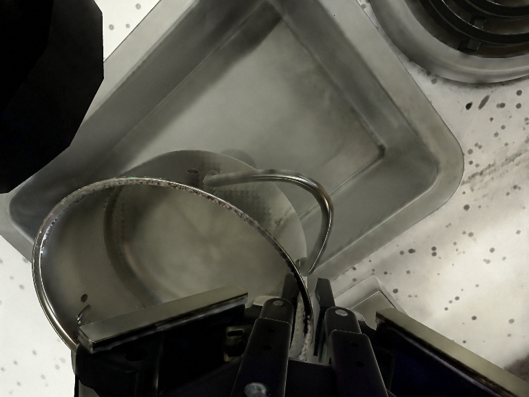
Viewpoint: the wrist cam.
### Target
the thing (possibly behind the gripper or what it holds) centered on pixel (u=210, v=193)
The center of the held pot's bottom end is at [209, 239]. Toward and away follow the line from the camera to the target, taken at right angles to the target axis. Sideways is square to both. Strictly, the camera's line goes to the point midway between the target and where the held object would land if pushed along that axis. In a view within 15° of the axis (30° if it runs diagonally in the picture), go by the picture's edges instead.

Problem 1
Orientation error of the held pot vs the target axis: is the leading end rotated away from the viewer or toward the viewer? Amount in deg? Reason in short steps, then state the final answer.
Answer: If it were straight, the held pot would be seen about 27° from end-on
It's seen about 37° from end-on
Its rear end leans 37 - 27 = 10° away from the viewer, so its leading end points toward the viewer
=> 10° toward
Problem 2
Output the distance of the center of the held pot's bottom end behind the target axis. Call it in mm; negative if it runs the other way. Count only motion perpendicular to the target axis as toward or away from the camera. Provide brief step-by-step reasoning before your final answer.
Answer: Leading end at [209, 239], target at [210, 193]
Gap along the axis ≈ 8.2 mm
Pushed straight in, it lands at [212, 234]
Its miss has a component of 34.0 px away from the viewer
Scale that way ≈ 1.51 px/mm
Offset = 34.0 / 1.51 = 22.5 mm
=> 22.5
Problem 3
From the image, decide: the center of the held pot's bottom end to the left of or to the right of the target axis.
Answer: Right
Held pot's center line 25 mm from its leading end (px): [195, 264]
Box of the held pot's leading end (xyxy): [128, 157, 295, 307]
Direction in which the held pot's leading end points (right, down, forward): [0.16, -0.42, 0.89]
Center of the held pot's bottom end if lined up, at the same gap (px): [207, 197]
